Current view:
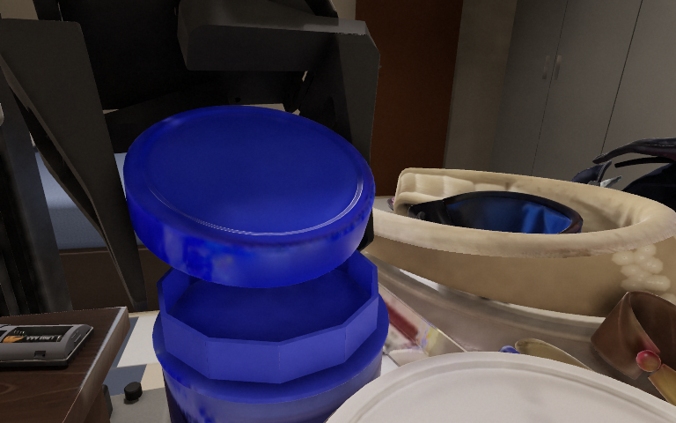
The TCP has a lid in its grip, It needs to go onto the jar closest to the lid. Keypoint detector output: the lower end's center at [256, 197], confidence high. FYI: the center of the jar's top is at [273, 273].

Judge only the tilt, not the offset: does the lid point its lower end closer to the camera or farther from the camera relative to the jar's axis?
farther

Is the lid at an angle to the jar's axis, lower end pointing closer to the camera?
no
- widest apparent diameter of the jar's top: 222 px
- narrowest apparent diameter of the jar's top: 114 px

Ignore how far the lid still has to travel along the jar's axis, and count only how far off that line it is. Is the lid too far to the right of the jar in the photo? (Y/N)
N

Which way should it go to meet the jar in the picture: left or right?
Right

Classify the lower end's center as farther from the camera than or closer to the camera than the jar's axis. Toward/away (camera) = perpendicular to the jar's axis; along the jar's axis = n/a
farther
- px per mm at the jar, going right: 3.2
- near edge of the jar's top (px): [278, 345]
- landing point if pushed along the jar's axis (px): [258, 256]
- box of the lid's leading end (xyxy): [128, 138, 365, 289]
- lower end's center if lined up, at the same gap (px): [270, 211]

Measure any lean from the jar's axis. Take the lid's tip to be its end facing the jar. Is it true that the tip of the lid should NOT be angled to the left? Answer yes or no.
yes

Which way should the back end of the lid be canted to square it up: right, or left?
It should be canted left.
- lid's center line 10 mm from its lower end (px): [258, 172]
